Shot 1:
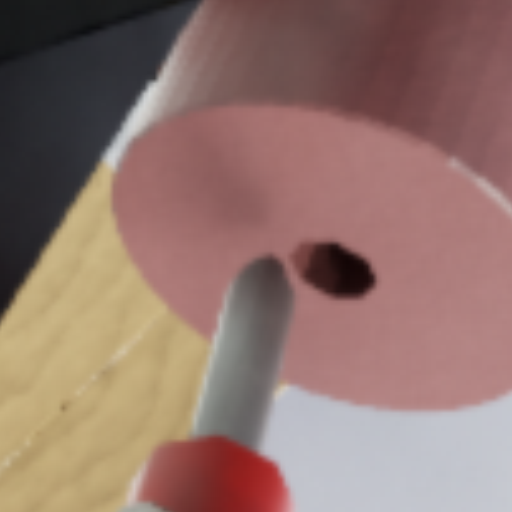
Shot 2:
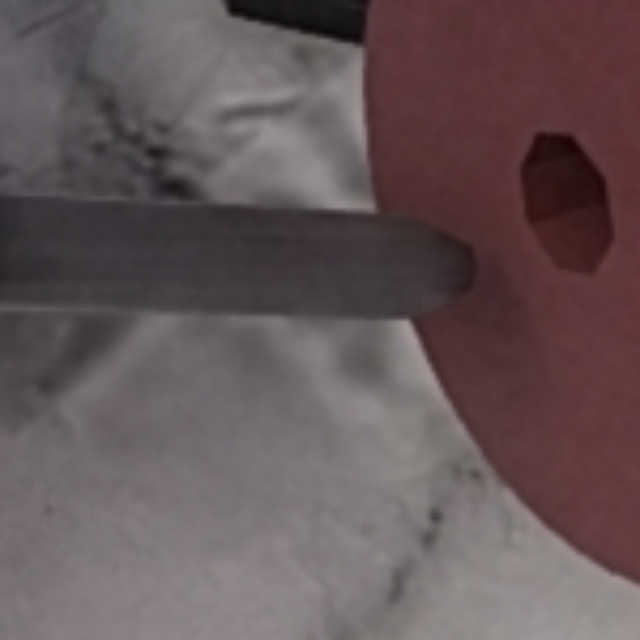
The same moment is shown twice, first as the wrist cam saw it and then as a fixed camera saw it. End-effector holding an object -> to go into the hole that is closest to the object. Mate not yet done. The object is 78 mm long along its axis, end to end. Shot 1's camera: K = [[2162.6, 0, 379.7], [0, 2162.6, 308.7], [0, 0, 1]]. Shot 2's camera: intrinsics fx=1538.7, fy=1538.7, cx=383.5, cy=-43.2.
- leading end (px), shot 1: (268, 265)
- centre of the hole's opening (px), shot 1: (333, 269)
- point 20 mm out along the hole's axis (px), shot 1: (275, 411)
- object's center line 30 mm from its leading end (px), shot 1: (224, 450)
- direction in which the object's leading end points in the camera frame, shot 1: [0.11, -0.63, 0.77]
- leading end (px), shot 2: (470, 268)
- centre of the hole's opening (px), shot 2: (564, 202)
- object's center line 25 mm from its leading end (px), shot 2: (116, 254)
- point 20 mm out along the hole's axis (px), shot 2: (310, 277)
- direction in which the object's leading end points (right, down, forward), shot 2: [0.93, 0.11, 0.35]
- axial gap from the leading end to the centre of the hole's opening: 4.6 mm
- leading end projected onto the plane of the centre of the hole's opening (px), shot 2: (522, 252)
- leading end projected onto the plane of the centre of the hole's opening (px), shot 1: (282, 234)
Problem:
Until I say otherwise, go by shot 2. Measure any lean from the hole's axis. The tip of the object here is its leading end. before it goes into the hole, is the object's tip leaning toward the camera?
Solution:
yes
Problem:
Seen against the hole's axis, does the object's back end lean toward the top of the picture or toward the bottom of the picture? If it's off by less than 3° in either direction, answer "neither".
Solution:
up
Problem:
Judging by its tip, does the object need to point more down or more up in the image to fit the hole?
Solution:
up
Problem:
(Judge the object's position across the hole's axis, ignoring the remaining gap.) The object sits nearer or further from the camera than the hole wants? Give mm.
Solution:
Further, 6.8 mm.
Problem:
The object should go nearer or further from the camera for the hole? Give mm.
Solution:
Nearer, 6.8 mm.
